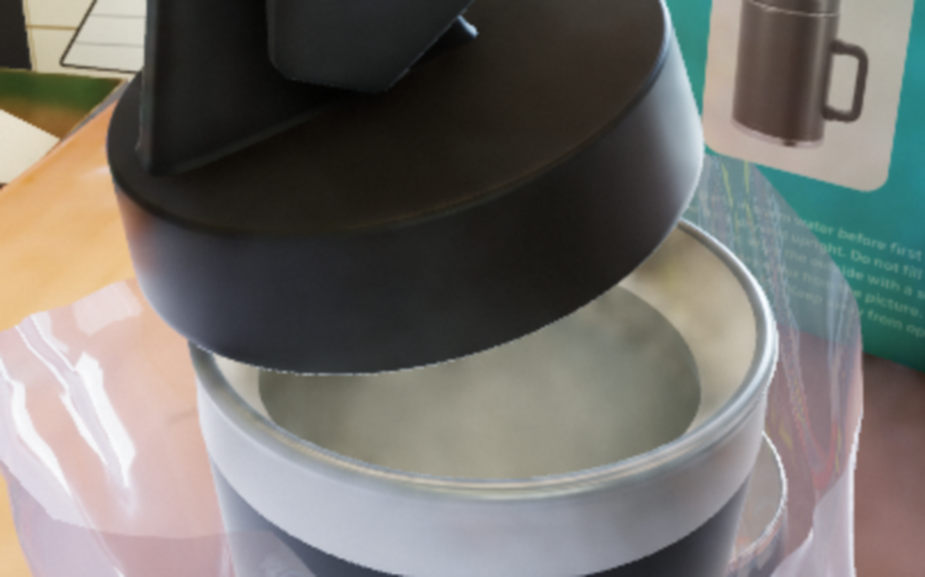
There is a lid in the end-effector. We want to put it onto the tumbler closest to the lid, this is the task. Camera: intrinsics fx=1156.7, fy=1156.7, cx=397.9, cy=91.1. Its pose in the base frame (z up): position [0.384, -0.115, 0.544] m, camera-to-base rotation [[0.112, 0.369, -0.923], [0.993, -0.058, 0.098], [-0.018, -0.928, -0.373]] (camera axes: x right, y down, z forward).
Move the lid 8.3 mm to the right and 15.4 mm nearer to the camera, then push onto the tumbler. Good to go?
No. Swing the lid's upper end 12° to the right and 9° further from the camera, pivoting on its leading end. Then make that move, and slide it straight on.

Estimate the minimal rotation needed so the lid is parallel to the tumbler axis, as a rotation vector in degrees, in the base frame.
[-13, -7, 0]

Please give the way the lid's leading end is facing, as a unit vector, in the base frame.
[-0.12, 0.22, -0.97]

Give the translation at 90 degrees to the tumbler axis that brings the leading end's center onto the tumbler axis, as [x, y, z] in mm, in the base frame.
[16.5, 5.9, 0.0]

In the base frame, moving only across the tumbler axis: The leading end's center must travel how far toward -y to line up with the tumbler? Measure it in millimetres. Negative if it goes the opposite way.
-5.9

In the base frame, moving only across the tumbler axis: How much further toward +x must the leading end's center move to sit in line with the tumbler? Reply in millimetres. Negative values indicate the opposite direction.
16.5

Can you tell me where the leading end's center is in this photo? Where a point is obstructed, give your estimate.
(410, 169)

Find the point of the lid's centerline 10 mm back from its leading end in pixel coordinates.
(393, 104)

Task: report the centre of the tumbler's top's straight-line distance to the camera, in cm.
14.2 cm

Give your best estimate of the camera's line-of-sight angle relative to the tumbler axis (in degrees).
58°

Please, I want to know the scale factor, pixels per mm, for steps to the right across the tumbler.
8.3

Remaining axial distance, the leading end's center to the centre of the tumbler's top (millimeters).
9.1 mm

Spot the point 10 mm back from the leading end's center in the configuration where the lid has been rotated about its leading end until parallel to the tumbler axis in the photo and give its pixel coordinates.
(409, 98)

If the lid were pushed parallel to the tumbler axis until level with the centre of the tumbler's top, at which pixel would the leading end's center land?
(411, 230)
